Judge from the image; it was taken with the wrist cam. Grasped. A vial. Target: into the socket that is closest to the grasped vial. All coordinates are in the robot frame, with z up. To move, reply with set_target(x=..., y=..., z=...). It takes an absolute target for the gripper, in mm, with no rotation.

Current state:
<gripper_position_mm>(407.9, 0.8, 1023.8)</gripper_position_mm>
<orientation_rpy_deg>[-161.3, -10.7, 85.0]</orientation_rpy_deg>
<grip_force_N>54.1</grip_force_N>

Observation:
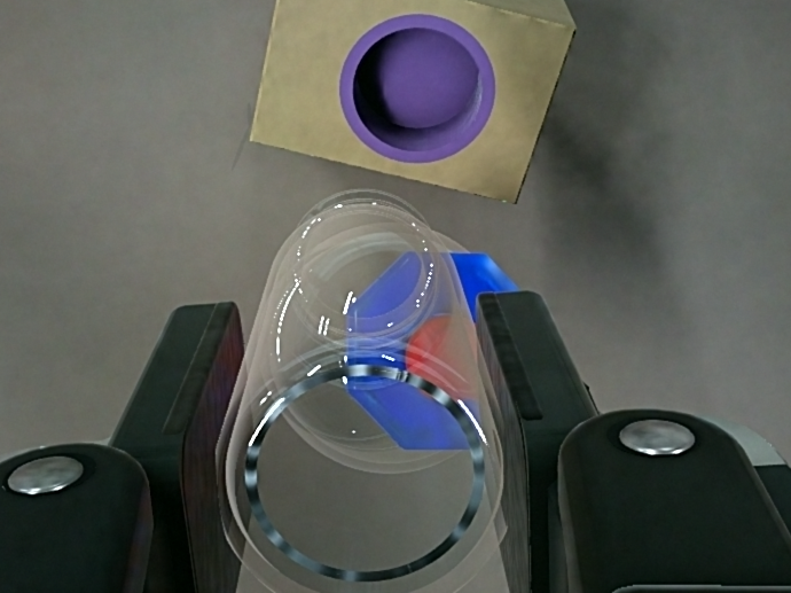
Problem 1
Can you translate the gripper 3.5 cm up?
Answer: set_target(x=407.9, y=0.8, z=1058.8)
